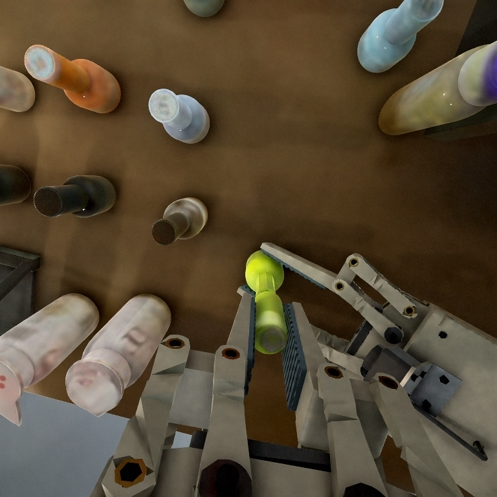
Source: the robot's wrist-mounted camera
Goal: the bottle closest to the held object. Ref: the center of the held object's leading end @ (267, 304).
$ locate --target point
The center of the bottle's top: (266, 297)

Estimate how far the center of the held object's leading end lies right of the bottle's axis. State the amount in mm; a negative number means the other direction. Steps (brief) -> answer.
Leading end at (267, 304), bottle at (266, 297)
Gap along the axis ≈ 17.2 mm
Pushed straight on, it lands at (266, 292)
Its miss has a component of 0.9 px right
Scale that way ≈ 1.59 px/mm
Offset = 0.9 / 1.59 = 0.6 mm
Answer: 0.6

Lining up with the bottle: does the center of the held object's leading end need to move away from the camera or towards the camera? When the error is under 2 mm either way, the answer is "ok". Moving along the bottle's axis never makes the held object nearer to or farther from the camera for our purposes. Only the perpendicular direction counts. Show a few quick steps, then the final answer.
Leading end at (267, 304), bottle at (266, 297)
Gap along the axis ≈ 17.2 mm
Pushed straight on, it lands at (266, 292)
Its miss has a component of 4.6 px towards the camera
Scale that way ≈ 1.48 px/mm
Offset = 4.6 / 1.48 = 3.1 mm
Answer: away

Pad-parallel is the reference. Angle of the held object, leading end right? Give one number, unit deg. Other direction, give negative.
0
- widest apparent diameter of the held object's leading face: 29 px
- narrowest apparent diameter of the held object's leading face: 26 px
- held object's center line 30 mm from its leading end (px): (268, 331)
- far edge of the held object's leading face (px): (267, 317)
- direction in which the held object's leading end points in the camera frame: [0.03, -0.26, 0.96]
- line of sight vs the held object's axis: 25 deg
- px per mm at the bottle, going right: 1.6
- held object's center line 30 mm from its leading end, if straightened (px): (268, 330)
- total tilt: 1 deg
